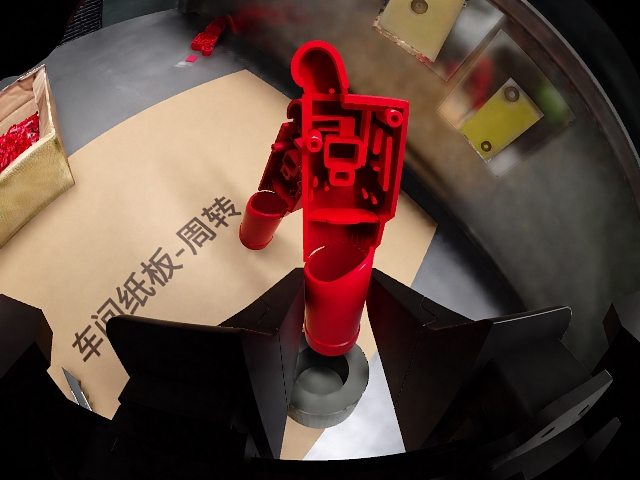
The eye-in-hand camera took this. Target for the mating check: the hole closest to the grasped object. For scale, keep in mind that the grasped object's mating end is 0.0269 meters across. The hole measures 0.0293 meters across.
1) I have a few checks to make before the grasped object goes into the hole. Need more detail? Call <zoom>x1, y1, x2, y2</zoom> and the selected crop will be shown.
<zoom>210, 130, 560, 480</zoom>
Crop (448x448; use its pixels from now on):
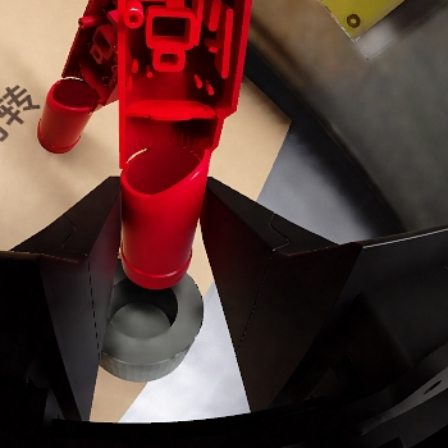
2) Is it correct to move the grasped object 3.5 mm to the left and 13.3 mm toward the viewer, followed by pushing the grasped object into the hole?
No. Swing the grasped object's back end 4° toward the viewer, pivoting on its leading end. Then make that move, and push it straight in.
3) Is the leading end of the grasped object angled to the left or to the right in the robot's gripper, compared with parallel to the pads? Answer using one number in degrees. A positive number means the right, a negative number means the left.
0
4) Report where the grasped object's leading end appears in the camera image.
[155, 262]
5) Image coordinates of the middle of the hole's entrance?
[141, 305]
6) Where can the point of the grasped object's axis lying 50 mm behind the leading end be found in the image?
[164, 162]
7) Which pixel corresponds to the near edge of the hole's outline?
[138, 338]
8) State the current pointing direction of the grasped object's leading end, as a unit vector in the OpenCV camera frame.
[-0.02, 0.83, 0.56]
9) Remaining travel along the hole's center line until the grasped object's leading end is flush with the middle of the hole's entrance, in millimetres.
14.3 mm
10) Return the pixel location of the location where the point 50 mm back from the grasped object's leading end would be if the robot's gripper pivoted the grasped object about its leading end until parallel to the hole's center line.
[165, 171]
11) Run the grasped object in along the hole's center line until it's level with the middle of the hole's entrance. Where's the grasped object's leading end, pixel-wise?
[153, 278]
